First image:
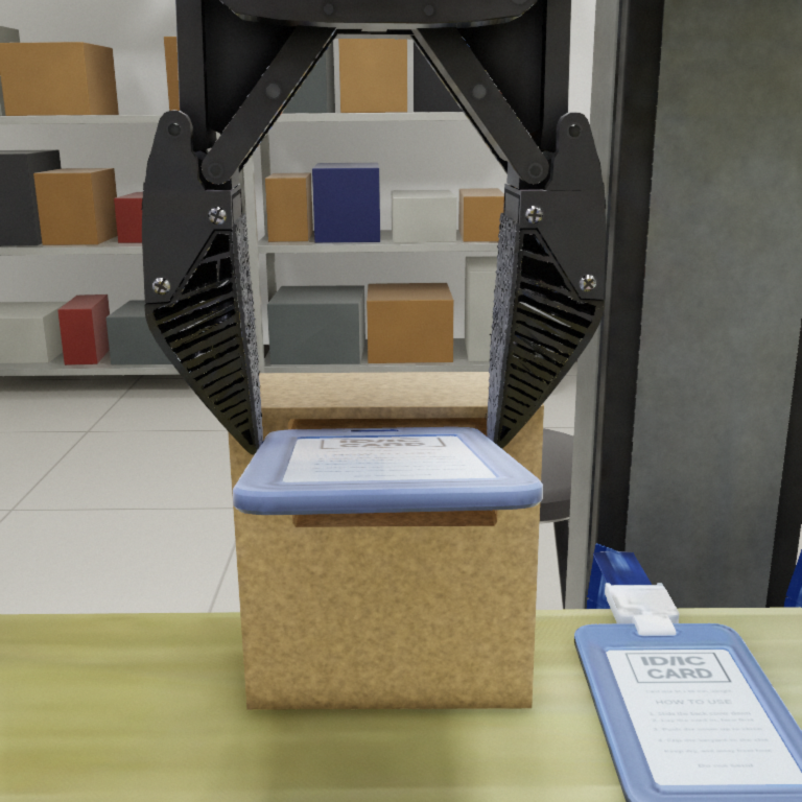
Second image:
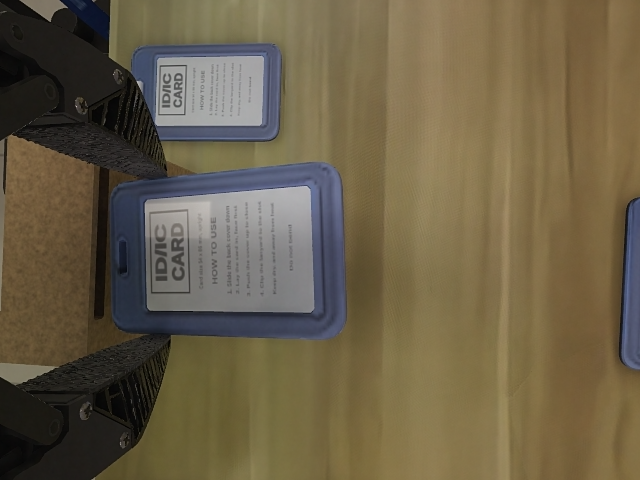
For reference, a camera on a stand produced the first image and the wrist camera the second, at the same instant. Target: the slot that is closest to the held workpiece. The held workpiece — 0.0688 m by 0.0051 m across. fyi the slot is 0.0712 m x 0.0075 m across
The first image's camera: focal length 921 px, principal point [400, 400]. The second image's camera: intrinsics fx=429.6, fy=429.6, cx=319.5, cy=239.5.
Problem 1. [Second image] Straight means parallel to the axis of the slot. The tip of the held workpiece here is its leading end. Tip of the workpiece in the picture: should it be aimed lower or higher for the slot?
higher

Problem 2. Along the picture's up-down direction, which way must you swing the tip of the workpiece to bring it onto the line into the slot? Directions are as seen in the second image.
Upward

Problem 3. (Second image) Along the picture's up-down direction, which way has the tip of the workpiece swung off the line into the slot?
Downward

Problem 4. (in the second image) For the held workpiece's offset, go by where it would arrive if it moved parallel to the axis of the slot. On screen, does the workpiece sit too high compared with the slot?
No

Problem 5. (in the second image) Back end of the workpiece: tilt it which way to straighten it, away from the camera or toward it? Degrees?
Away from the camera, 12°
